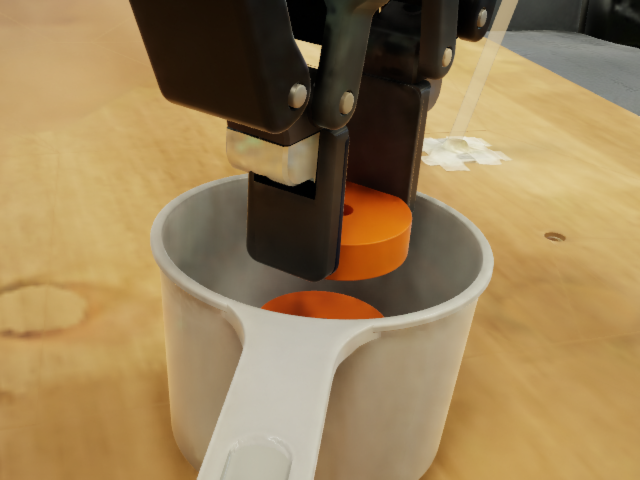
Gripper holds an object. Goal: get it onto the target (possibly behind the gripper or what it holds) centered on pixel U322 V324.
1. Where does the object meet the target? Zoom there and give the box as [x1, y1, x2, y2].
[210, 180, 460, 430]
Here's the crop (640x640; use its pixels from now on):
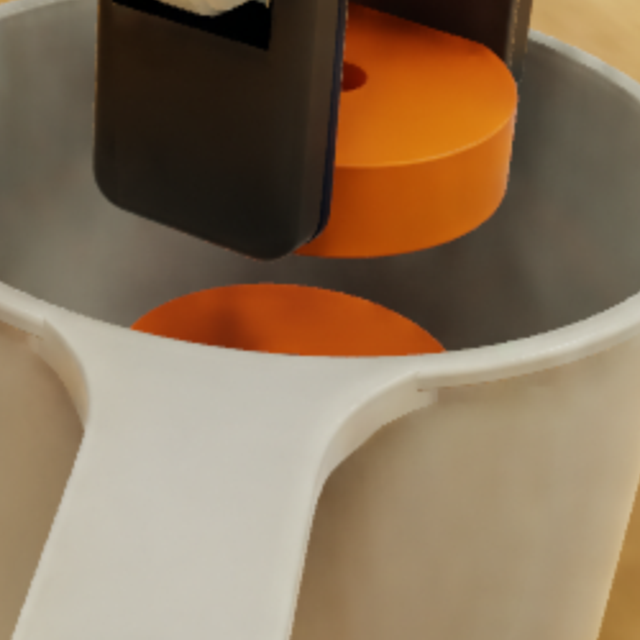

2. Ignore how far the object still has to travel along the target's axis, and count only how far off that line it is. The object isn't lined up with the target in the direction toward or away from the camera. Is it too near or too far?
Too near

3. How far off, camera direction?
1.1 mm too close to the camera.

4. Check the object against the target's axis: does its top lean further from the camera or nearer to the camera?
Nearer

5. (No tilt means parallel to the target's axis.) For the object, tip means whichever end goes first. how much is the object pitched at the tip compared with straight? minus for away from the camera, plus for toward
-2°

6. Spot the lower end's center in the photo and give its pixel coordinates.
[323, 165]

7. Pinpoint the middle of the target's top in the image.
[288, 369]

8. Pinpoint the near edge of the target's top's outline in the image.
[278, 469]

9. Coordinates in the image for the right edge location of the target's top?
[464, 386]

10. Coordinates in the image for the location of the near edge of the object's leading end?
[314, 258]

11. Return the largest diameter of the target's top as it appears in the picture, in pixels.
352 px

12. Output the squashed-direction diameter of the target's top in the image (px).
186 px

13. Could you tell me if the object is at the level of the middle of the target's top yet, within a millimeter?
No

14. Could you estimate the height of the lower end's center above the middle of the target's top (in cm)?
2.46 cm

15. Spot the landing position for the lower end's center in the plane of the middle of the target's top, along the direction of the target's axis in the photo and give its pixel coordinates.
[302, 376]

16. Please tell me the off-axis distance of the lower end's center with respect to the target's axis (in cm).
0.19 cm
